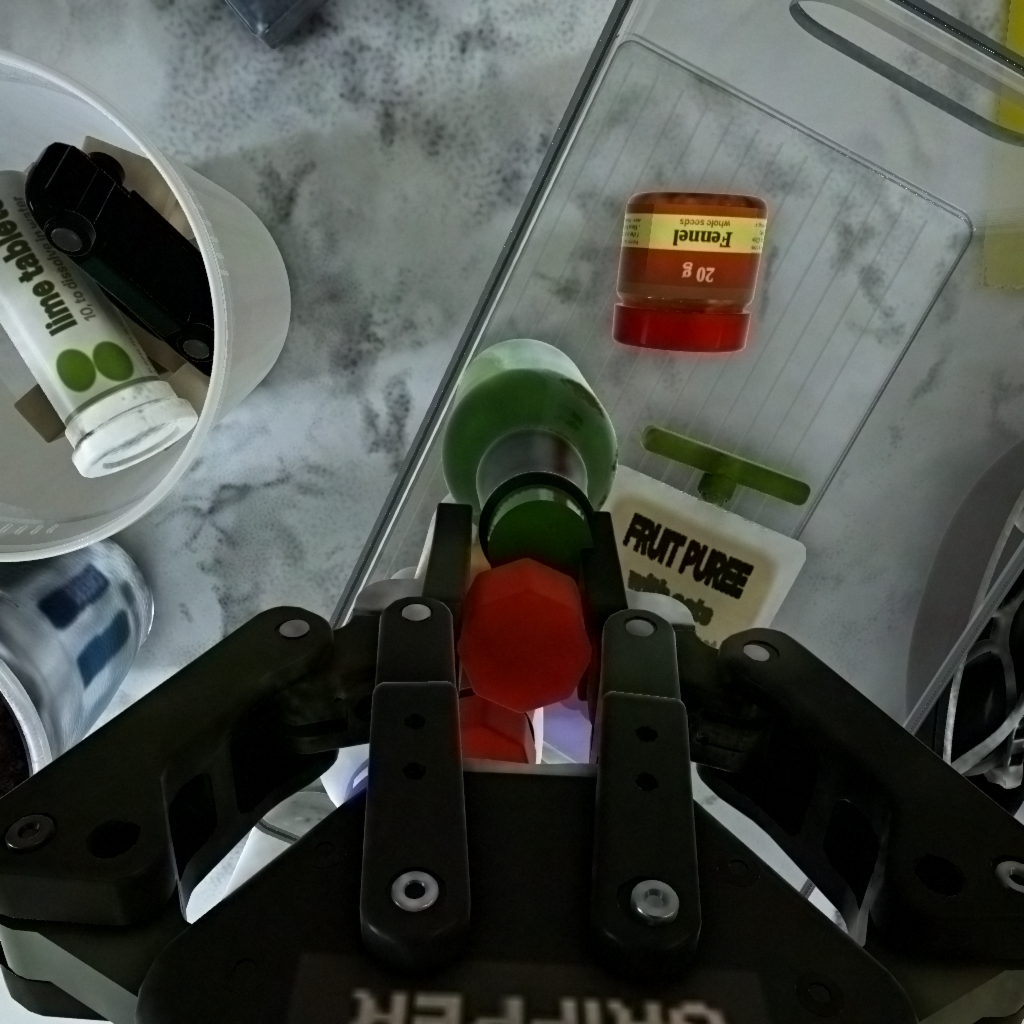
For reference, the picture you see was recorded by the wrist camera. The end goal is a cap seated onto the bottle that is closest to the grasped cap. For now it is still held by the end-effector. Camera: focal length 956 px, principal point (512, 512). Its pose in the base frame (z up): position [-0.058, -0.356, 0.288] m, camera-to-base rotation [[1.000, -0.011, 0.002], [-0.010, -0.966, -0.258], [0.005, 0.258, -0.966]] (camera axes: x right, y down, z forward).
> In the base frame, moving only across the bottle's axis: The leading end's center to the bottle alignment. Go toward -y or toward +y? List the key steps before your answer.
Move to the right ≈ 4.3 mm, along [1.00, 0.07, 0.00]
Move away from the viewer ≈ -11.4 mm, along [0.07, -1.00, 0.00]
y: 4.3 × 0.07 + -11.4 × -1.0 = 11.7 mm
=> +y

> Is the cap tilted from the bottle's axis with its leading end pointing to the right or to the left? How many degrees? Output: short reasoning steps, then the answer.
Leading end at (522, 619)
10 mm back along its center line: (523, 642)
If it were straight, that would be at (523, 640)
The difference has a component of 0.1 px to the right
At about 5.65 px/mm, that's 0.1 / 5.65 = 0.0 mm
Its back end leans asin(0.0 / 10) = 0° that way
=> 0°

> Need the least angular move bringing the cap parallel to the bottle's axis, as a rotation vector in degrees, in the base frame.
[-3, 0, 0]

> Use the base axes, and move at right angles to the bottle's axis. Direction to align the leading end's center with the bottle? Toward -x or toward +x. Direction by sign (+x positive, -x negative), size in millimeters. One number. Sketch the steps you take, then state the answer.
Move to the right ≈ 4.3 mm, along [1.00, 0.07, 0.00]
Move away from the viewer ≈ -11.4 mm, along [0.07, -1.00, 0.00]
x: 4.3 × 1.0 + -11.4 × 0.07 = 3.5 mm
=> 3.5

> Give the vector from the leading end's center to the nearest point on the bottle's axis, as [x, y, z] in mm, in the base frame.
[3.6, 11.7, 0.0]

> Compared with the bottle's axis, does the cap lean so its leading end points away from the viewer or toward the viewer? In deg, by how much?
Toward, 3°

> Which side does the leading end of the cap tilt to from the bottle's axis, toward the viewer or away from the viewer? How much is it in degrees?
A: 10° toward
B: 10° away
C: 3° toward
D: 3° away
C

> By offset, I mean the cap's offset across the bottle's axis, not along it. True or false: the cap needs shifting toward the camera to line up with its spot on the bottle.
True

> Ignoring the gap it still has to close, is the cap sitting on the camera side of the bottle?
No

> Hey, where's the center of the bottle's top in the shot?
(540, 551)

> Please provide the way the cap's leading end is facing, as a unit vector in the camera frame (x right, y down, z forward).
[-0.01, -0.30, 0.95]

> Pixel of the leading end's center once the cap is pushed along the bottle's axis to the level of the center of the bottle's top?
(522, 609)

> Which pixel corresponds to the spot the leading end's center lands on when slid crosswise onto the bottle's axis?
(541, 559)
